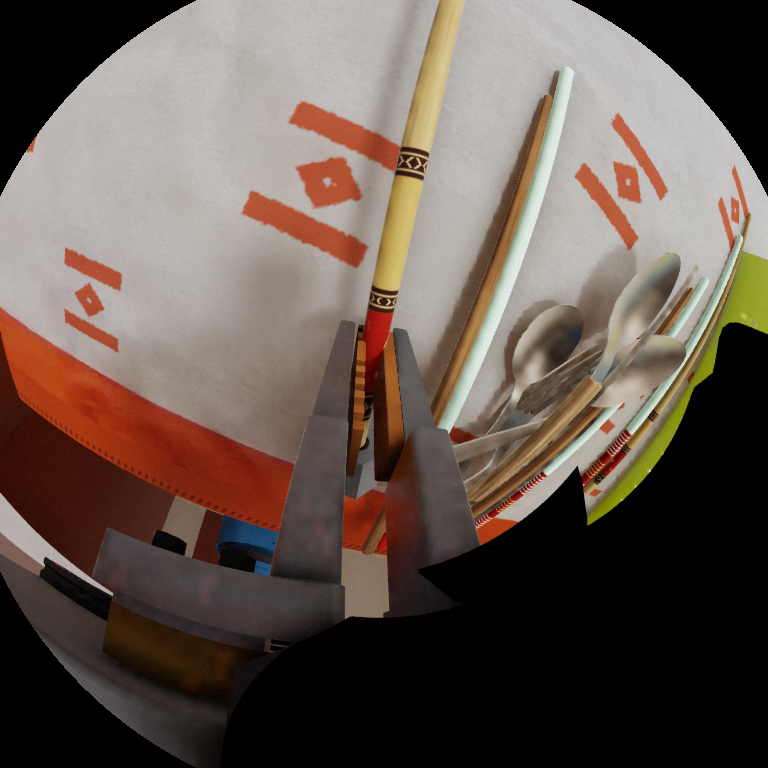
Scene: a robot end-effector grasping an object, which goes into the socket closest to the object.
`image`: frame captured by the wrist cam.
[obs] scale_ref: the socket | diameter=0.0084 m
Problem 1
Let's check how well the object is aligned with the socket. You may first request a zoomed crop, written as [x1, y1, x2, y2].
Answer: [280, 400, 380, 500]
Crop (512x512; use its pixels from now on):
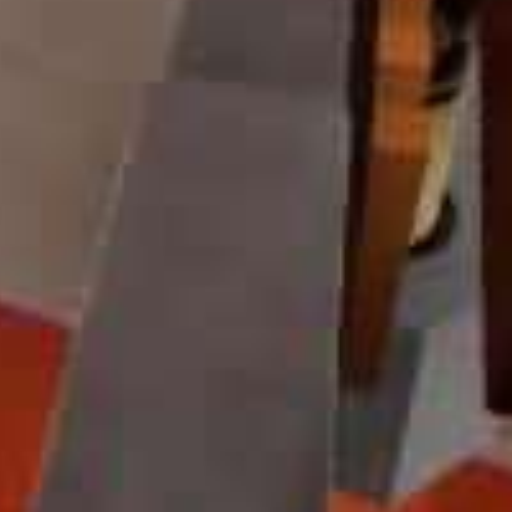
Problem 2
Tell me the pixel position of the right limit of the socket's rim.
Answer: [458, 222]
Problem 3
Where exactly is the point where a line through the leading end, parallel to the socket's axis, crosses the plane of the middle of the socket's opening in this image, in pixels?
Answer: [379, 241]
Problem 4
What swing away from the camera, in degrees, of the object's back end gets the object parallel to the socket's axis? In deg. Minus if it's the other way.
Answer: -0.8
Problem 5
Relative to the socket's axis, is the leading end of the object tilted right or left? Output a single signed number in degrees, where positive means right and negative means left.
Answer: -0.7
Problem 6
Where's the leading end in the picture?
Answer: [383, 216]
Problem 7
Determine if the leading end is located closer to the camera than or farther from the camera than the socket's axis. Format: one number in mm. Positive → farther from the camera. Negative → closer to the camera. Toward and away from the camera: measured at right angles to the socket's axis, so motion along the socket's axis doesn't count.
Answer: -2.8
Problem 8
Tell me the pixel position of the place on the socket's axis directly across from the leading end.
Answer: [399, 186]
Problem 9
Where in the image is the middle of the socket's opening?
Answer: [394, 212]
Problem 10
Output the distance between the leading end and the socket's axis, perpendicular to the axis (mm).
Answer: 2.9
